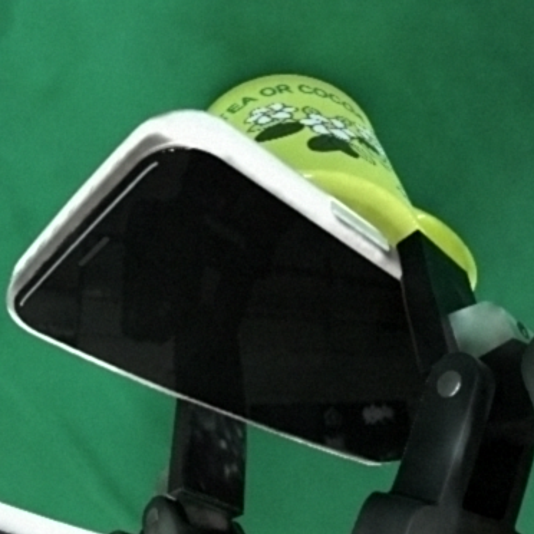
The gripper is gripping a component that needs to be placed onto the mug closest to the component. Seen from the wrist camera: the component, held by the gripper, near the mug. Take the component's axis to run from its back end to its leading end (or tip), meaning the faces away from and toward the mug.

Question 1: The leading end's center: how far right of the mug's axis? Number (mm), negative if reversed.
-4.3
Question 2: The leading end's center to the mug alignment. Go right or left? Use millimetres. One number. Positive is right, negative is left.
4.3
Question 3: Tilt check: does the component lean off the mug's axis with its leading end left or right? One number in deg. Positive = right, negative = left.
2
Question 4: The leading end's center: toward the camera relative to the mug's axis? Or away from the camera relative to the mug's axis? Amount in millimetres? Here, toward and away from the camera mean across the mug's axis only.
Toward, 14.3 mm
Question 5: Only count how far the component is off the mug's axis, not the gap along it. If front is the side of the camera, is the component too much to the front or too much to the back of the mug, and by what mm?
Too much to the front, 14.3 mm.
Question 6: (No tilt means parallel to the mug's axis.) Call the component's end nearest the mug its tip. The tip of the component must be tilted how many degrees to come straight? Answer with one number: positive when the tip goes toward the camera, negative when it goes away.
-15°
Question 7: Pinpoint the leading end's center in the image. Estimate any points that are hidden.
x=292, y=318
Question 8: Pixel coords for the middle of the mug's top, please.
x=304, y=294
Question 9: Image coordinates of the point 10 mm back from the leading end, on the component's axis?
x=295, y=350
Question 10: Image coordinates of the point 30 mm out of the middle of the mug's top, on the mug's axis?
x=315, y=360
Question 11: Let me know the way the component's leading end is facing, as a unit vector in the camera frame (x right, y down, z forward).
[-0.08, -0.68, 0.72]
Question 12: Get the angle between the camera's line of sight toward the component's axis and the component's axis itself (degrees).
54°
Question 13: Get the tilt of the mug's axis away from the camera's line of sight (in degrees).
37°
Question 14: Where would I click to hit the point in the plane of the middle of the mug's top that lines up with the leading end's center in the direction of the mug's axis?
x=284, y=258
